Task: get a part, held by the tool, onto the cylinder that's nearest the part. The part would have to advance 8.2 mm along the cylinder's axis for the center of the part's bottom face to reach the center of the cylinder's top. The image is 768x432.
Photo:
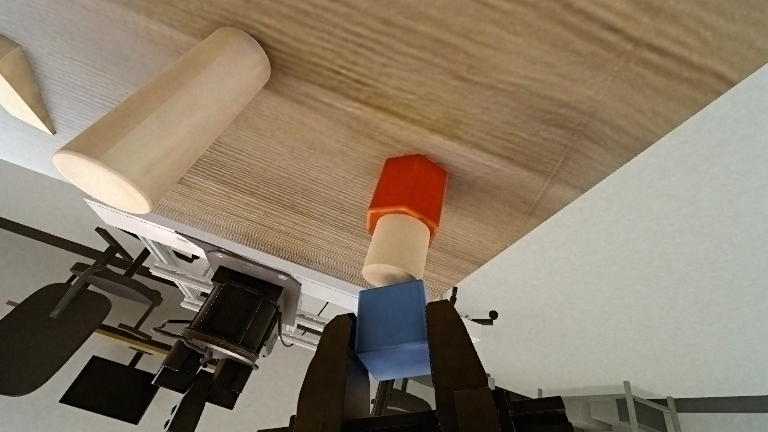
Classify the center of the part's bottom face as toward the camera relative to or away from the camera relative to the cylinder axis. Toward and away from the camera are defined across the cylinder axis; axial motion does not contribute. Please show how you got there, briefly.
Leading end at [398, 301], cylinder at [390, 280]
Gap along the axis ≈ 8.2 mm
Pushed straight on, it lands at [401, 285]
Its miss has a component of 2.2 px away from the camera
Scale that way ≈ 0.86 px/mm
Offset = 2.2 / 0.86 = 2.6 mm
Answer: Away
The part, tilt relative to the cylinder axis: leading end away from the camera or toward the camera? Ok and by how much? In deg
15° away
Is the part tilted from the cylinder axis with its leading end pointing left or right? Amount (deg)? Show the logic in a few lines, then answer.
Leading end at [398, 301]
20 mm back along its center line: [399, 342]
If it were straight, that would be at [388, 345]
The difference has a component of 10.6 px right
At about 2.38 px/mm, that's 10.6 / 2.38 = 4.5 mm
Its tail end leans asin(4.5 / 20) = 13° that way, so its leading end points left
Answer: 13° left
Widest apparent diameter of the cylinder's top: 61 px
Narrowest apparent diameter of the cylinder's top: 25 px
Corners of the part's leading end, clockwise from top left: [357, 290], [422, 277], [435, 312], [377, 322]
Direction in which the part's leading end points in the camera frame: [0.00, -0.65, 0.76]
